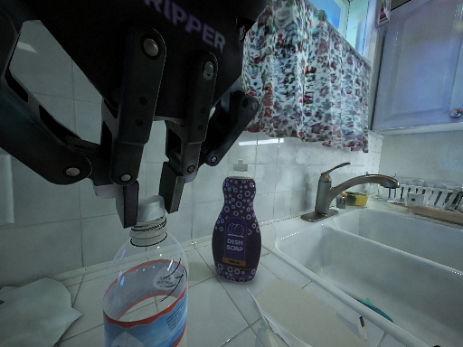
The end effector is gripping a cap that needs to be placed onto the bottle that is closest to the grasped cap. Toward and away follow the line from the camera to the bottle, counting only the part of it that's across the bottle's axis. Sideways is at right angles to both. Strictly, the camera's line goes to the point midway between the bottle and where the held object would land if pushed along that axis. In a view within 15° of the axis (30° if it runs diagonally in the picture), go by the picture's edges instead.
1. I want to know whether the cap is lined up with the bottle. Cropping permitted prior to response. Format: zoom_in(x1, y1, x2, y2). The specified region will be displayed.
zoom_in(100, 160, 200, 260)
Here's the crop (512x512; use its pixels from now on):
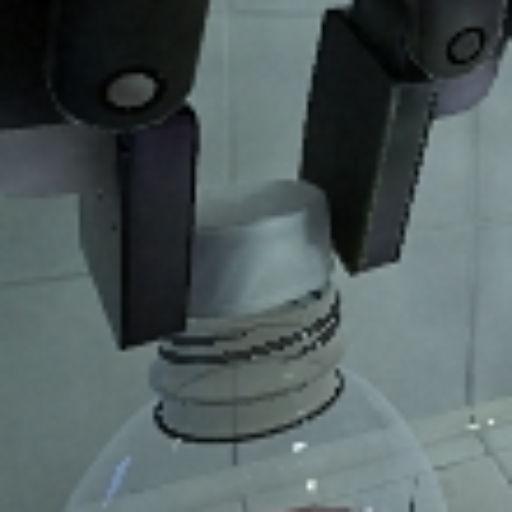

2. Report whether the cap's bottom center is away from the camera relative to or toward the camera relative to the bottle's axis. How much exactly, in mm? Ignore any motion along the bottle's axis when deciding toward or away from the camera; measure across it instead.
toward, 3 mm

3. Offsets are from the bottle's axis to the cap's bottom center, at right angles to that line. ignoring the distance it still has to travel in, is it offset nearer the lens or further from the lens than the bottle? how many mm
nearer the lens, 3 mm

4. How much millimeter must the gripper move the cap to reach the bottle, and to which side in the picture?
1 mm to the right

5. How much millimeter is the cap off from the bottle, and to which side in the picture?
1 mm to the left
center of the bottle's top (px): (252, 292)
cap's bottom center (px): (242, 282)
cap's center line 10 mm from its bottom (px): (236, 219)
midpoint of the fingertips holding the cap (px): (246, 262)
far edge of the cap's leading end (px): (242, 255)
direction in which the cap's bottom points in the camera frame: [0.01, 0.99, 0.14]
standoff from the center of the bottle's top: 3 mm
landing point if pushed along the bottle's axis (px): (242, 301)
